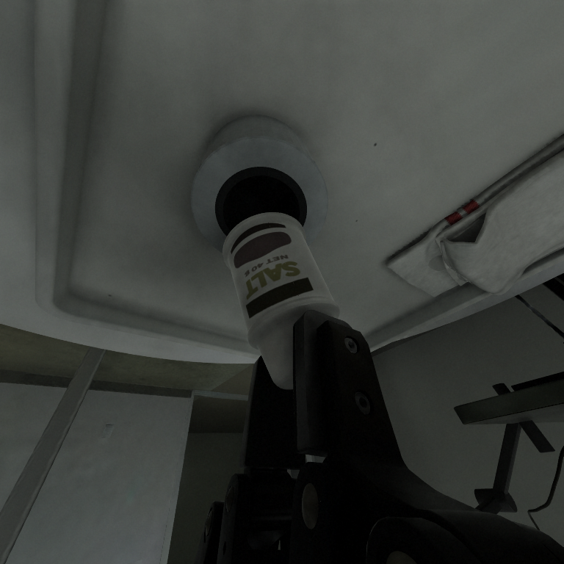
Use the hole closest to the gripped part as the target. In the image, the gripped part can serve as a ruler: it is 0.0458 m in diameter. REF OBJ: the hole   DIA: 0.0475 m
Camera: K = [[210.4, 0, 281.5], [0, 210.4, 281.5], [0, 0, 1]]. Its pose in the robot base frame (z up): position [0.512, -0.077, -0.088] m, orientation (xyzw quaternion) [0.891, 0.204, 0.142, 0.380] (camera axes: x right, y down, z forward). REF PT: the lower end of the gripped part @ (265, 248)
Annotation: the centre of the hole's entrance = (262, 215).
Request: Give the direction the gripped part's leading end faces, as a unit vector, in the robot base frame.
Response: [-0.23, 0.00, -0.97]

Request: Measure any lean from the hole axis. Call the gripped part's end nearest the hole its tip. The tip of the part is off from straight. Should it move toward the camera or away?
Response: away

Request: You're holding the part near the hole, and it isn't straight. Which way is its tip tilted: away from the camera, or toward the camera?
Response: toward

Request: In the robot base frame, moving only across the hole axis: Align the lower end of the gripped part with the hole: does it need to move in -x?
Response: Yes

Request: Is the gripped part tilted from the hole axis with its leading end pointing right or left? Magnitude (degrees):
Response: 12° left

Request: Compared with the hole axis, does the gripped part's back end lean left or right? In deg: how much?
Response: 12° right

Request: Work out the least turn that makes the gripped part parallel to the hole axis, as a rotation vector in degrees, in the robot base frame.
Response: [0, -13, 0]

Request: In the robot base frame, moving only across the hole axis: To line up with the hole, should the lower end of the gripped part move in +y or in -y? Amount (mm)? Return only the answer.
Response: 2.7 mm +y

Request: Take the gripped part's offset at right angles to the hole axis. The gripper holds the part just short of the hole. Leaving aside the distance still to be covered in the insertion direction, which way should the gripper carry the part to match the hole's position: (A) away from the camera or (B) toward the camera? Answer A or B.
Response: B

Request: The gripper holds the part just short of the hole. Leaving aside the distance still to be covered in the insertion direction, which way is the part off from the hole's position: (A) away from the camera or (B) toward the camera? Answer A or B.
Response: A

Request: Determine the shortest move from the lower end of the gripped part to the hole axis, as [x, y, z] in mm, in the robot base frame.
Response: [-2.1, 2.7, 0.0]

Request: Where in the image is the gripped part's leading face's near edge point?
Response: (264, 212)

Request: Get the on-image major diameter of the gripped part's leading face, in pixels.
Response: 85

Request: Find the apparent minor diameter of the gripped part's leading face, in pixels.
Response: 60

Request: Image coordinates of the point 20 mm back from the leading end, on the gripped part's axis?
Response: (275, 275)

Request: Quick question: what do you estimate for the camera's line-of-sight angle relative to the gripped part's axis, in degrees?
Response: 46

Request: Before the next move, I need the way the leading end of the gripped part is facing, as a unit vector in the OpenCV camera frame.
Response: [-0.30, -0.77, 0.56]

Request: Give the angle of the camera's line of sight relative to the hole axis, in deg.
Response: 30

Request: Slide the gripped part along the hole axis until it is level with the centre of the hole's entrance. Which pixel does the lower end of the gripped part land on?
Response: (263, 220)

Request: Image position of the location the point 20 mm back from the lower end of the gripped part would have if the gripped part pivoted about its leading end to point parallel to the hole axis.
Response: (267, 274)
